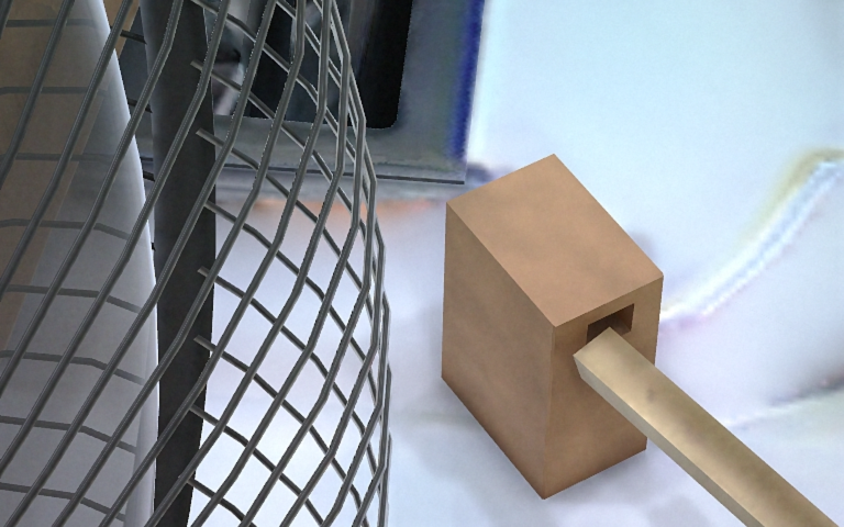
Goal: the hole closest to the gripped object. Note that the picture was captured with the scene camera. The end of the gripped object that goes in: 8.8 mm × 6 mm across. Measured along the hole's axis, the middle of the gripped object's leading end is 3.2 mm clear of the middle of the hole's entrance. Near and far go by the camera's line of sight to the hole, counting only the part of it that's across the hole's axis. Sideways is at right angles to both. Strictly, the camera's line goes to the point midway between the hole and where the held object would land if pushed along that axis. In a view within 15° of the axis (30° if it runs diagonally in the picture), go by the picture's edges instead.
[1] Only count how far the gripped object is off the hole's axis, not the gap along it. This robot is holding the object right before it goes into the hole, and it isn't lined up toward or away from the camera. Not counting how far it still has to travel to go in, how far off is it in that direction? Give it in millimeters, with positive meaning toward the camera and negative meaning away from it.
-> +2 mm
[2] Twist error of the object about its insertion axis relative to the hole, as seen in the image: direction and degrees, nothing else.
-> counterclockwise 15°
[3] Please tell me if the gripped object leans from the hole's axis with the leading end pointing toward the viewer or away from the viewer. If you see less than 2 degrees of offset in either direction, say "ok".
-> away
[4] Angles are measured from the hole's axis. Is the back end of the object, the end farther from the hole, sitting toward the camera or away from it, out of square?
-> Toward the camera
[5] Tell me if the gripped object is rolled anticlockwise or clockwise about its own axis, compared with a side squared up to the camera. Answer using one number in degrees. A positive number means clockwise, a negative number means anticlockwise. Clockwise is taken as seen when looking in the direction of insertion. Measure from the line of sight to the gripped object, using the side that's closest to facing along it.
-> 18
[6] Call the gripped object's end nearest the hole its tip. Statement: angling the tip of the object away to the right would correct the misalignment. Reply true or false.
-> true
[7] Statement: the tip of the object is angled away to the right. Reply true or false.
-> false
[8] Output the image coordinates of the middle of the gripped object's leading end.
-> [594, 351]
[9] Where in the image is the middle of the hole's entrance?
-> [609, 327]
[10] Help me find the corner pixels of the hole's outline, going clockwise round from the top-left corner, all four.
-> [586, 325], [634, 302], [632, 330], [584, 353]
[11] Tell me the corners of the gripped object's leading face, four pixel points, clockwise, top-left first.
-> [571, 355], [609, 326], [618, 348], [580, 376]
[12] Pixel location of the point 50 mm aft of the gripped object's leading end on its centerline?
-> [765, 502]
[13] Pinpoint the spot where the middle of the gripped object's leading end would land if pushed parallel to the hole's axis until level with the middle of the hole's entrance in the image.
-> [584, 340]
